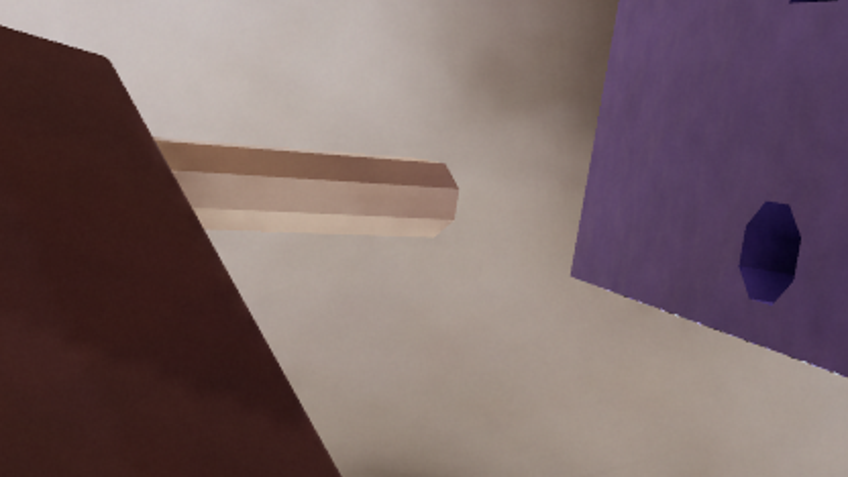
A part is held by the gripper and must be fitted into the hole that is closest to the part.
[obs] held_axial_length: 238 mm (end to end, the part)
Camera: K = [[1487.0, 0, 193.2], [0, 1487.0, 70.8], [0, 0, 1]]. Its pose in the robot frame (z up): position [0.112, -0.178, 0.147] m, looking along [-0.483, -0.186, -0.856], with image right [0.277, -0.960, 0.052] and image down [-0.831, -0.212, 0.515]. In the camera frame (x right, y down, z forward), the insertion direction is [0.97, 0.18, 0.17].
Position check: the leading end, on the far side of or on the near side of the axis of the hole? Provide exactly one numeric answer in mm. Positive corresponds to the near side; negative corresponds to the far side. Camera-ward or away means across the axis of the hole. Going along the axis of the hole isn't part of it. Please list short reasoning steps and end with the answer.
Leading end at [427, 197], hole at [769, 252]
Gap along the axis ≈ 27.6 mm
Pushed straight in, it lands at [725, 249]
Its miss has a component of 43.8 px to the far side
Scale that way ≈ 6.43 px/mm
Offset = 43.8 / 6.43 = 6.8 mm
Final answer: -6.8
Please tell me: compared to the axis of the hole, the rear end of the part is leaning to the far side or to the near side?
near side
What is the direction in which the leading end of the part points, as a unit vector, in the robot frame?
[-0.20, -0.85, -0.49]
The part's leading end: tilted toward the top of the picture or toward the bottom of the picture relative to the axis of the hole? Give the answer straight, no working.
up
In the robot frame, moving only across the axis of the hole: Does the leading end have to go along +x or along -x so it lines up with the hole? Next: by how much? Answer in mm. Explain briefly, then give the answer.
Move toward the bottom of the picture ≈ -0.4 mm, along [-0.84, -0.03, 0.54]
Move to the far side ≈ -6.8 mm, along [-0.54, -0.02, -0.84]
x: -0.4 × -0.84 + -6.8 × -0.54 = 4.0 mm
Final answer: 4.0 mm +x
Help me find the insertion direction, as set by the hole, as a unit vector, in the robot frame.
[0.04, -1.00, 0.00]
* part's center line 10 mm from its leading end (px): [348, 193]
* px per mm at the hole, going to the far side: 6.8
